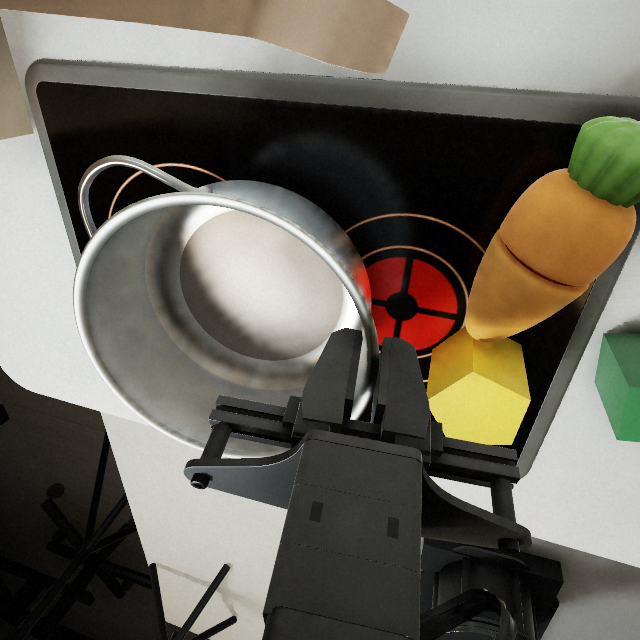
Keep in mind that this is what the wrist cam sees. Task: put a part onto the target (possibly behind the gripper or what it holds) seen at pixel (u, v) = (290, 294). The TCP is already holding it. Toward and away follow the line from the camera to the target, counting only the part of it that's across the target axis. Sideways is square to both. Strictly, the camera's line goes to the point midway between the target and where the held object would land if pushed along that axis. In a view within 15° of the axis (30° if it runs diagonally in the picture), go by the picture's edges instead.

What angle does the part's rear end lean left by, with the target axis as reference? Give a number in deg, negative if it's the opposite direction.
-5
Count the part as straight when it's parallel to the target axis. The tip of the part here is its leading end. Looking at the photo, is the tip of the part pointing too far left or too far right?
It's pointing too far left.
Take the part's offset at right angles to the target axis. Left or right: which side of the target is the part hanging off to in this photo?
left
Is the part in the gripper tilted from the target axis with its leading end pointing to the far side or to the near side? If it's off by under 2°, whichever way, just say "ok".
Far side
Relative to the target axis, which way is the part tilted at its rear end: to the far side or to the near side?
Near side
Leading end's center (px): [259, 291]
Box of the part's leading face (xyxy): [165, 190, 359, 371]
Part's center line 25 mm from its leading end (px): [243, 316]
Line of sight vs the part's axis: 32°
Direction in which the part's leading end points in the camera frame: [0.17, -0.50, 0.85]
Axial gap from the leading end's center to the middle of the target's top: 12.9 mm
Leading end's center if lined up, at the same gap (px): [281, 305]
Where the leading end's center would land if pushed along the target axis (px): [270, 280]
